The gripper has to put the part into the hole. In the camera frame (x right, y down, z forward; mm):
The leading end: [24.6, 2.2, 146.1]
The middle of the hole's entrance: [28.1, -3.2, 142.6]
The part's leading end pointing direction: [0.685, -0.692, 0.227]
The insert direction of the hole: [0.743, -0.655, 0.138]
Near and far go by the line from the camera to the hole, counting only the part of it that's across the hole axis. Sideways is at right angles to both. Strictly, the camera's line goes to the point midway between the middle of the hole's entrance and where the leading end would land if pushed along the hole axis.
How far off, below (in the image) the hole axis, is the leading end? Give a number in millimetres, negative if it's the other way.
1.2
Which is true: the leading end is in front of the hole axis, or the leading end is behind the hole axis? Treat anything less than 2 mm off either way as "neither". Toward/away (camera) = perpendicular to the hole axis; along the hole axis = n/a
Behind
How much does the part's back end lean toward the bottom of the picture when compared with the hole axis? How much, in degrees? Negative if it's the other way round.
4
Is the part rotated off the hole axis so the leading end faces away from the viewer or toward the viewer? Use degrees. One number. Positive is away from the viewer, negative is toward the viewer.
5
